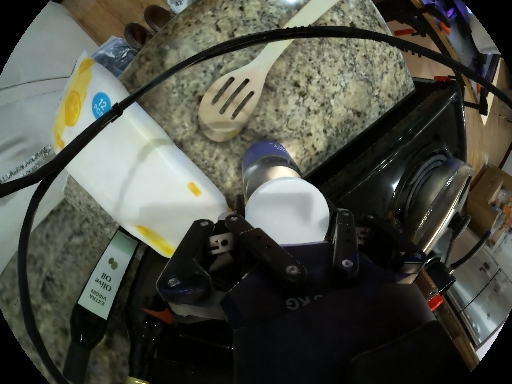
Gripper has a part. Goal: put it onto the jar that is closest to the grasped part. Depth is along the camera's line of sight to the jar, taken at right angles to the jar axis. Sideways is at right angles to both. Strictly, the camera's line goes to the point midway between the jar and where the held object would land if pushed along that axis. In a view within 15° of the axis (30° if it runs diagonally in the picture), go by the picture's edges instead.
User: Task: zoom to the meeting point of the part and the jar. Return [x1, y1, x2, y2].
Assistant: [210, 130, 400, 320]
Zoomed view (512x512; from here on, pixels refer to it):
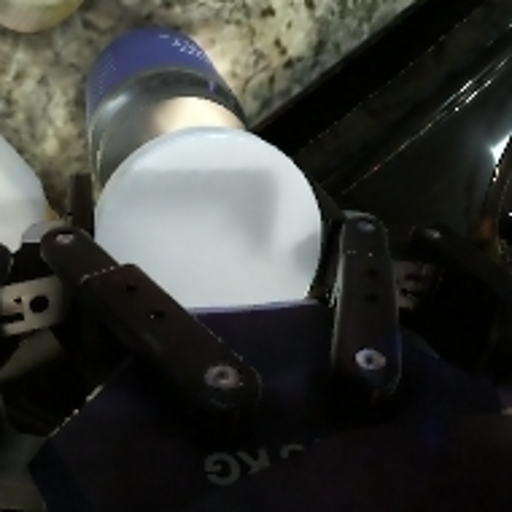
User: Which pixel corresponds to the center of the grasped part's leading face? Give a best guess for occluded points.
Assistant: (204, 240)
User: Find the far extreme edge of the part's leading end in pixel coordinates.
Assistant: (241, 331)
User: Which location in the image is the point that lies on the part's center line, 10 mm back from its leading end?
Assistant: (212, 252)
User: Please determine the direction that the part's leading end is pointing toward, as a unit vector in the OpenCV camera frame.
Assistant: [-0.07, -0.18, 0.98]
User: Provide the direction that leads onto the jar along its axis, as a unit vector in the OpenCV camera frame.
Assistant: [-0.11, -0.50, 0.86]
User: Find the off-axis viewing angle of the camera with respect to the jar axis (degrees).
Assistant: 33
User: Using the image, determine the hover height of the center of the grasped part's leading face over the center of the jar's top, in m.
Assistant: 0.045
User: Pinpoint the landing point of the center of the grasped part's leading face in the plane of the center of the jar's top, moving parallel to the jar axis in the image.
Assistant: (175, 162)
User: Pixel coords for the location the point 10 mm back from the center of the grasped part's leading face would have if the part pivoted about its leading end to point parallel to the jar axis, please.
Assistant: (213, 263)
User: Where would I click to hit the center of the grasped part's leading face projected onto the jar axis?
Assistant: (208, 250)
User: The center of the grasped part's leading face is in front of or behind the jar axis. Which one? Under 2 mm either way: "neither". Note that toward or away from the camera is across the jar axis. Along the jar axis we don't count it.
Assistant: In front
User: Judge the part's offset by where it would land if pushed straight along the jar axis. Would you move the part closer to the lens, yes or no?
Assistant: No
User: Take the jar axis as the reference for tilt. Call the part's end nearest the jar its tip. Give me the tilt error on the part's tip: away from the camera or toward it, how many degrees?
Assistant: Away from the camera, 19°
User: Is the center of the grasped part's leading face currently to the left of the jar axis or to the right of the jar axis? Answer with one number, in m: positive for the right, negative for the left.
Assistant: 0.000
